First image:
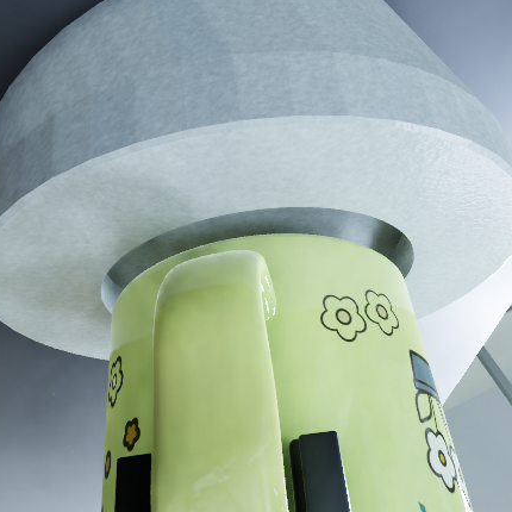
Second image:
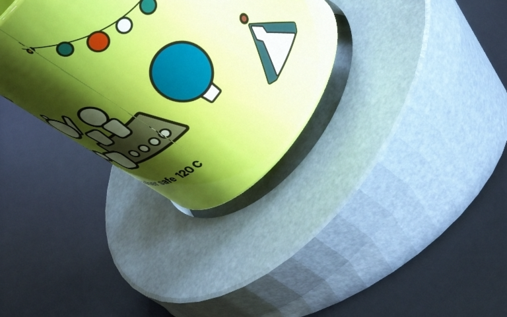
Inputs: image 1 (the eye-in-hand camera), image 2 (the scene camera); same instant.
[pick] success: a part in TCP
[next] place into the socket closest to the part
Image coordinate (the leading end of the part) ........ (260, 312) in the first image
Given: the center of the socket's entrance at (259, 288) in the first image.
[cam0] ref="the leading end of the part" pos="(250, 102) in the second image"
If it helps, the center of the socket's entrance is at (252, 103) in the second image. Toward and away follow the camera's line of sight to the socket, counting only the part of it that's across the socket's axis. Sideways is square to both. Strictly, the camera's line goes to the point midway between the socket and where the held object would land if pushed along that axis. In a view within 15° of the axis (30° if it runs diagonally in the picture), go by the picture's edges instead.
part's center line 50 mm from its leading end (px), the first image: (281, 499)
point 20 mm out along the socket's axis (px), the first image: (269, 356)
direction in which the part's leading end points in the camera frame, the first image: [-0.10, -0.82, 0.56]
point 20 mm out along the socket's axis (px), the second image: (211, 73)
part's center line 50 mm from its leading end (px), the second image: (134, 20)
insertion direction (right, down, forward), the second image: [0.68, 0.49, 0.55]
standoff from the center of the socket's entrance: 4.9 mm
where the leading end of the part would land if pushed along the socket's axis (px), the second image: (260, 109)
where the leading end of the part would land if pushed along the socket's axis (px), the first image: (258, 296)
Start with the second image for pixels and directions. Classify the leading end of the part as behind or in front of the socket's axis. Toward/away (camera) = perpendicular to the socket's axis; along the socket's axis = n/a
in front
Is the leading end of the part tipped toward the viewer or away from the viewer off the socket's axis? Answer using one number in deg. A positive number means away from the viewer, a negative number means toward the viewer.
-5.1
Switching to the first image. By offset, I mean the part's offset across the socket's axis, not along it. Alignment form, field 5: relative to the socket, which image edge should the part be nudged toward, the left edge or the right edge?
Right edge
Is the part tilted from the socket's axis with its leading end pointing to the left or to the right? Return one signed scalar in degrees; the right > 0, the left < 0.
0.9
